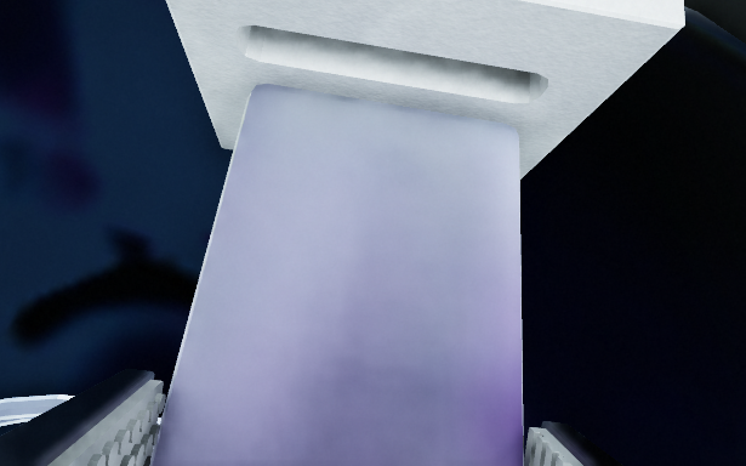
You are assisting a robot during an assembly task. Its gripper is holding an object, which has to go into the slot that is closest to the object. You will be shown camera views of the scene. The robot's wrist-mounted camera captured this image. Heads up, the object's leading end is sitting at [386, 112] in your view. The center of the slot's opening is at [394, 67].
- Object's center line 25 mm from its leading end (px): [375, 205]
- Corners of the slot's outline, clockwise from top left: [232, 21], [556, 76], [532, 106], [240, 58]
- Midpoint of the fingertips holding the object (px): [344, 455]
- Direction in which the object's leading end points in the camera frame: [0.10, -0.89, 0.45]

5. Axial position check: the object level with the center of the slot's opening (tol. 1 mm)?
Yes
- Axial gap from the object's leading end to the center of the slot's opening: 0.9 mm
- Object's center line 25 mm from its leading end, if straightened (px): [375, 213]
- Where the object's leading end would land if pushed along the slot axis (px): [387, 109]

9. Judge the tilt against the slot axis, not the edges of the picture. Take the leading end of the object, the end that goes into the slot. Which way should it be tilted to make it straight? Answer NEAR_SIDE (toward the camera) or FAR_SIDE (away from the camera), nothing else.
NEAR_SIDE

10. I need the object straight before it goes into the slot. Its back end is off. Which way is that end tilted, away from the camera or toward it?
Toward the camera.

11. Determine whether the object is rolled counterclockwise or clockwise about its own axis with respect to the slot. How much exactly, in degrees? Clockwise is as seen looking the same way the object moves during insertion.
0°

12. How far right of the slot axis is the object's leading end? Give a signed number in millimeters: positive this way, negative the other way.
-0.5

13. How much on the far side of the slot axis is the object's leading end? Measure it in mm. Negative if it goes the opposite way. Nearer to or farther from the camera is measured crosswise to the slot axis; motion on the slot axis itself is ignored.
18.2

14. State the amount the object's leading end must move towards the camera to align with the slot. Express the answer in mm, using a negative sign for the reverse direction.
18.2
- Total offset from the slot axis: 18.2 mm
